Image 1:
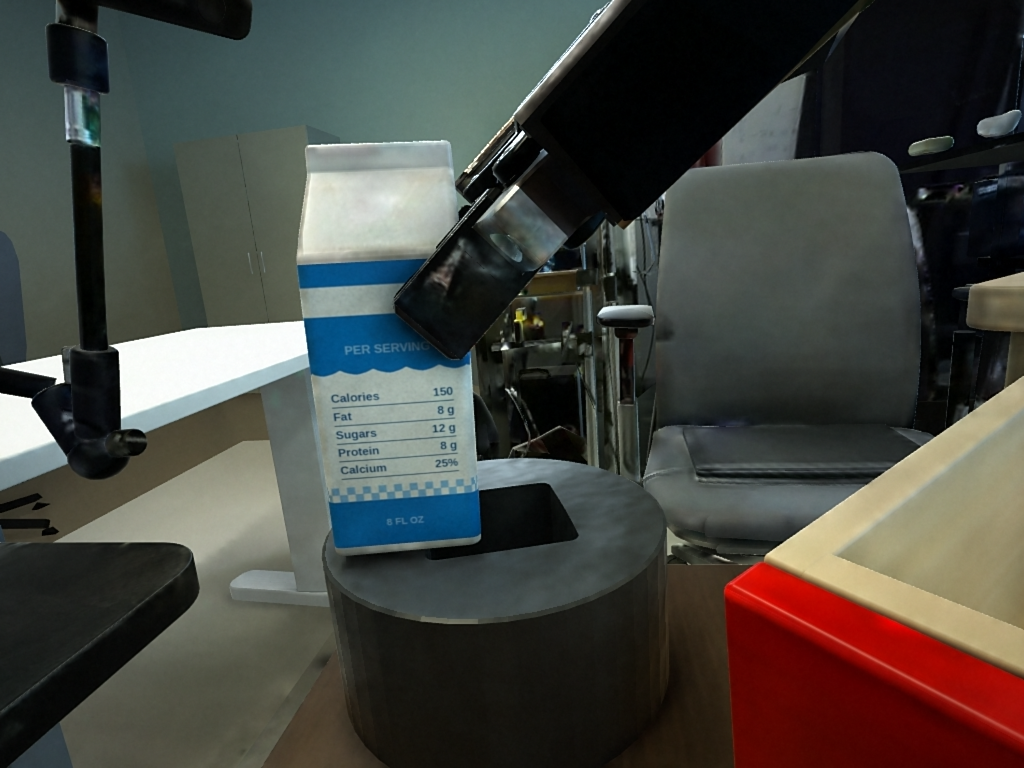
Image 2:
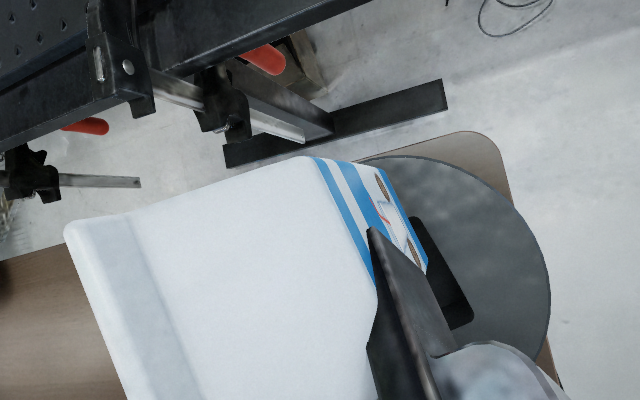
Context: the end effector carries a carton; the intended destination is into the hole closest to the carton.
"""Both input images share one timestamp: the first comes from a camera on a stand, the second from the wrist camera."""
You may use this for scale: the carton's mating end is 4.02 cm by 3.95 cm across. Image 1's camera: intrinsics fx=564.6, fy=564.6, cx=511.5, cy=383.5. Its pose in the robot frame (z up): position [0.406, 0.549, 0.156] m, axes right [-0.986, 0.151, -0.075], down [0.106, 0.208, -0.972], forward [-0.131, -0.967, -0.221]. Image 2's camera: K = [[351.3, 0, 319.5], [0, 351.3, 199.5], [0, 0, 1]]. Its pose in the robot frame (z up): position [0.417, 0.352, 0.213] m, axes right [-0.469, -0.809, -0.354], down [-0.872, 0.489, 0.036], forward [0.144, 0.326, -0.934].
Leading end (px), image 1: (414, 520)
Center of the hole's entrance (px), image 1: (494, 516)
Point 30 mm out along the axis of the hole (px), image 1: (486, 423)
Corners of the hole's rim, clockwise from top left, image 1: (423, 497), (549, 481), (582, 539), (423, 562)
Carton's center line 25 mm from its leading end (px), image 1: (406, 440)
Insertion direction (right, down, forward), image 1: [0.08, 0.97, 0.22]
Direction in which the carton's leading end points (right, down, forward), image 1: [0.05, 0.97, 0.22]
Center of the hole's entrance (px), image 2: (395, 288)
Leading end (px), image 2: (361, 234)
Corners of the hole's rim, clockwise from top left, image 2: (323, 261), (417, 212), (479, 320), (375, 361)
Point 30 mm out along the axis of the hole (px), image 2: (380, 315)
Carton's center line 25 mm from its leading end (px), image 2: (342, 246)
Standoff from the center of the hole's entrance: 2.8 mm
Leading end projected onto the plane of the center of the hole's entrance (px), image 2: (362, 233)
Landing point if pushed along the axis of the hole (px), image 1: (415, 528)
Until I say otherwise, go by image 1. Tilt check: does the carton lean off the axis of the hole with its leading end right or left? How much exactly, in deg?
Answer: 1° left
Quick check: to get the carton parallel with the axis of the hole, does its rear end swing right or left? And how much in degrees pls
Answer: 1° left
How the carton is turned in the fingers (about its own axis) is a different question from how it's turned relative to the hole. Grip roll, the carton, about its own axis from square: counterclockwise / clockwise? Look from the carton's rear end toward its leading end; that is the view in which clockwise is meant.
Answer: Clockwise
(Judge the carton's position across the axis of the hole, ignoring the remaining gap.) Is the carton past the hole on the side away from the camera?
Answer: No
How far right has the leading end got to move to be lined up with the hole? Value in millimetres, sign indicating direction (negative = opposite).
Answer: +24.2
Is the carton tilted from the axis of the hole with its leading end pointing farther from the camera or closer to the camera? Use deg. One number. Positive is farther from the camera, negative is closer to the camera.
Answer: 0
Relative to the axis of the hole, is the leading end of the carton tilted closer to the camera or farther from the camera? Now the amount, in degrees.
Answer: 0°
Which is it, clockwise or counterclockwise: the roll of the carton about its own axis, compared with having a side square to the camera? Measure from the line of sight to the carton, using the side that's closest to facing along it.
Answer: Clockwise
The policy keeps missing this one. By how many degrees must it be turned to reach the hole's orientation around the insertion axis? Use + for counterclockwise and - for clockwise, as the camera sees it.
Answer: 4°
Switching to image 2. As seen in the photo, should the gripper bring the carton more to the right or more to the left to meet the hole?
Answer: It should bring it more to the right.
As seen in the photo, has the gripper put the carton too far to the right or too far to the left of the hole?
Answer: It has put it too far to the left.
